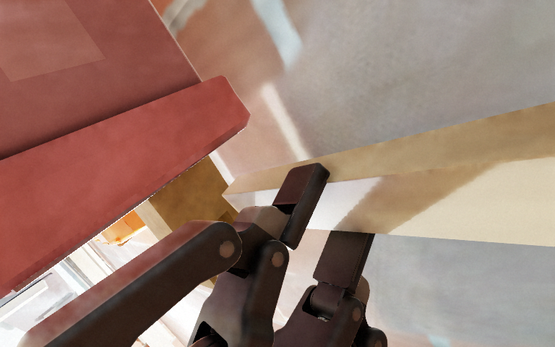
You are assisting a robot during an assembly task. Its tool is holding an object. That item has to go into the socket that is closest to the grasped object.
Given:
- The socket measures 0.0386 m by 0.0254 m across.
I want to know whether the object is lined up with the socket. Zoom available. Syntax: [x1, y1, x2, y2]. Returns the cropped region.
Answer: [140, 30, 450, 340]
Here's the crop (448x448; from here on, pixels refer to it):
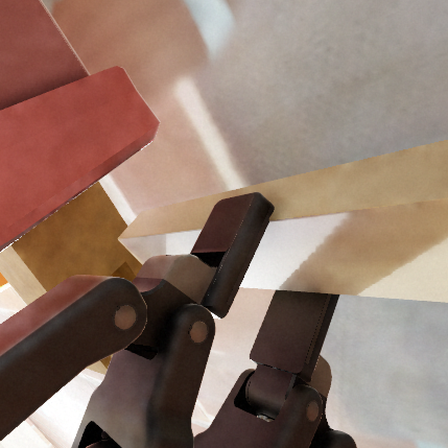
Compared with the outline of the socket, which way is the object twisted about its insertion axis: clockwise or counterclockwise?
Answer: It's twisted counterclockwise.
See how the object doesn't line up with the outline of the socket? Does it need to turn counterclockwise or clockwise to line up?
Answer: clockwise
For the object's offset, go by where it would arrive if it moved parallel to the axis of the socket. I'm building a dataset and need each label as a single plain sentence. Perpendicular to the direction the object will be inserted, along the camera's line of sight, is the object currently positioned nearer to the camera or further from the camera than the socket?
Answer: It is positioned nearer to the camera.
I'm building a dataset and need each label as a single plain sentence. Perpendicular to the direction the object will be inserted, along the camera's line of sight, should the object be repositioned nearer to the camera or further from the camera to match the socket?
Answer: It should be repositioned further from the camera.
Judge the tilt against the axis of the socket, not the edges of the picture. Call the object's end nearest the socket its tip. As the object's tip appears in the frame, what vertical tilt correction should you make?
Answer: Tip tilted down
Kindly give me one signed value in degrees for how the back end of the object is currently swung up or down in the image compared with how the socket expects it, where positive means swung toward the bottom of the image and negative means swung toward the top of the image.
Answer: +2°
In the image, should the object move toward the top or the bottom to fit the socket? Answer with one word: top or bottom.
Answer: bottom
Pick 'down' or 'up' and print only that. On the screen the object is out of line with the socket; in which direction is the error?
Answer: up
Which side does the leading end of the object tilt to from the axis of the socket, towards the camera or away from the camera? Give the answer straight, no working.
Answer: Away
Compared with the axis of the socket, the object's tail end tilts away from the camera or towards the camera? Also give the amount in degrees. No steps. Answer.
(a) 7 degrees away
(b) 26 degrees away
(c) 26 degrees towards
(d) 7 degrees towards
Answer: d
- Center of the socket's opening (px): [128, 298]
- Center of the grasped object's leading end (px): [149, 246]
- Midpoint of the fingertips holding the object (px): [282, 234]
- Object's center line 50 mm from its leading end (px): [204, 242]
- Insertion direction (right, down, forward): [-0.68, 0.13, 0.72]
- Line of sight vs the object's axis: 28 degrees
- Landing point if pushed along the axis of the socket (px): [113, 250]
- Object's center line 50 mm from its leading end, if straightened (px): [215, 239]
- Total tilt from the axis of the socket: 8 degrees
